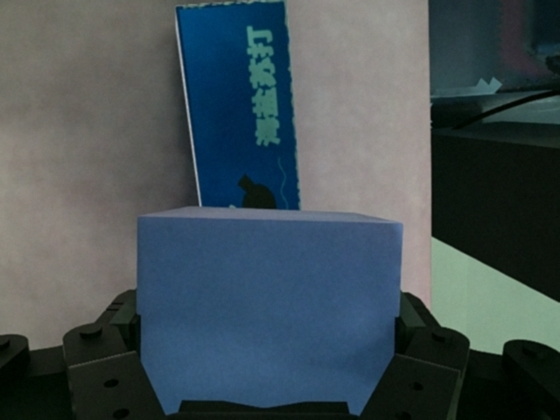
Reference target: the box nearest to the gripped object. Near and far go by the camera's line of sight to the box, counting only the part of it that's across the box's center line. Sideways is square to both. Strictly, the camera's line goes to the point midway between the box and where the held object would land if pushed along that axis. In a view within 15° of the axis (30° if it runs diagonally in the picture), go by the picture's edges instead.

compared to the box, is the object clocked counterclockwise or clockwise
clockwise
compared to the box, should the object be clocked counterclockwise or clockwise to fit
counterclockwise
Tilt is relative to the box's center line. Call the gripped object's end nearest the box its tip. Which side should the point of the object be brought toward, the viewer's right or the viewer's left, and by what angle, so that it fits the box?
The viewer's left, 6°
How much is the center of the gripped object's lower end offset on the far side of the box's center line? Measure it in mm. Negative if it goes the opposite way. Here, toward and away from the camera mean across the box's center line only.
12.0
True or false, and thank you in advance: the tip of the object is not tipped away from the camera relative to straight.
False
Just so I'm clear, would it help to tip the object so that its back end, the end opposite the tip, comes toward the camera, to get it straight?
No
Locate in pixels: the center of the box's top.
x=257, y=250
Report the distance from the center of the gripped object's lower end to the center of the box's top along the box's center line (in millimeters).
20.0
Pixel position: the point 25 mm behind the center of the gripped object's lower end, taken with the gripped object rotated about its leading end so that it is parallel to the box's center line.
x=282, y=320
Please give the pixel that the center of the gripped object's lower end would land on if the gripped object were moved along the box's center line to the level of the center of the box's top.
x=261, y=276
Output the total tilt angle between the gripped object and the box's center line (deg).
16
